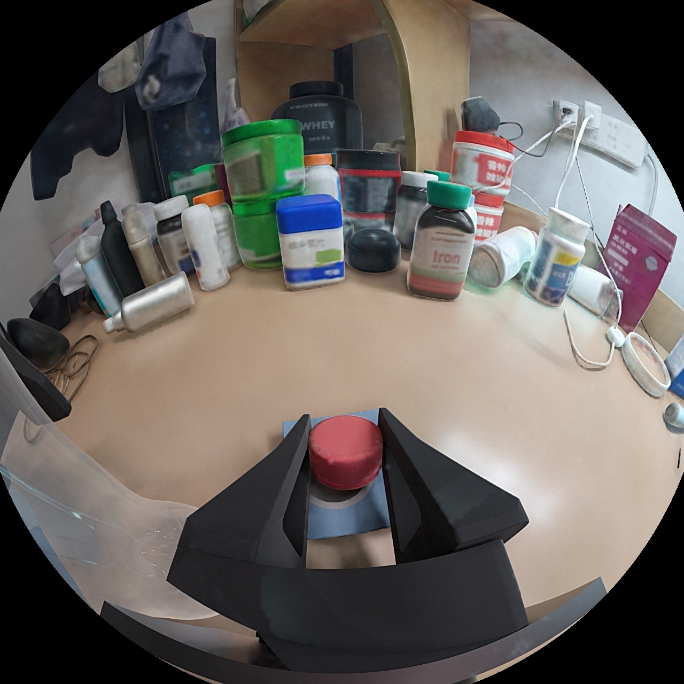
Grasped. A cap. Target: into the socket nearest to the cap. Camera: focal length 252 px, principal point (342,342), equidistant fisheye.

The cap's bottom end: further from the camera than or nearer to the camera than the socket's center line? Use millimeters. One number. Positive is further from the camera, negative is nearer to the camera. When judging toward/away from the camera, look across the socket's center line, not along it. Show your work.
Lower end at (346,463), socket at (333,470)
Gap along the axis ≈ 12.1 mm
Pushed straight in, it lands at (346,470)
Its miss has a component of 2.2 px nearer to the camera
Scale that way ≈ 1.85 px/mm
Offset = 2.2 / 1.85 = 1.2 mm
So: -1.2
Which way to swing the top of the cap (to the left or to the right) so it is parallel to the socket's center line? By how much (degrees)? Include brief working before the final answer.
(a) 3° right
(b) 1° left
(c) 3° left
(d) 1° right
Lower end at (346,463)
10 mm back along its center line: (345,448)
If it were straight, that would be at (345,456)
The difference has a component of 1.4 px to the right
At about 2.34 px/mm, that's 1.4 / 2.34 = 0.6 mm
Its top leans asin(0.6 / 10) = 3° that way, so its lower end points to the left
So: c
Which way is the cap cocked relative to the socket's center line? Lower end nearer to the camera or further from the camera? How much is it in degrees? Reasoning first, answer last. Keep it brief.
Lower end at (346,463)
10 mm back along its center line: (345,448)
If it were straight, that would be at (345,456)
The difference has a component of 9.2 px further from the camera
At about 2.13 px/mm, that's 9.2 / 2.13 = 4.3 mm
Its top leans asin(4.3 / 10) = 25° that way, so its lower end points nearer to the camera
So: nearer, 25°
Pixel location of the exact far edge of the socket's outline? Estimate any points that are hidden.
(330,440)
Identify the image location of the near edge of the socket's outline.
(338,502)
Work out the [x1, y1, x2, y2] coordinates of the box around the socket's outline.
[300, 440, 367, 502]
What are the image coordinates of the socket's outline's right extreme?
(367,465)
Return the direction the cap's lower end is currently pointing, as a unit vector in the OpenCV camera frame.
[0.03, 0.95, 0.32]
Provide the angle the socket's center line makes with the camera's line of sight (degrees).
17°
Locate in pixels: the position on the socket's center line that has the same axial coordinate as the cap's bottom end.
(332,463)
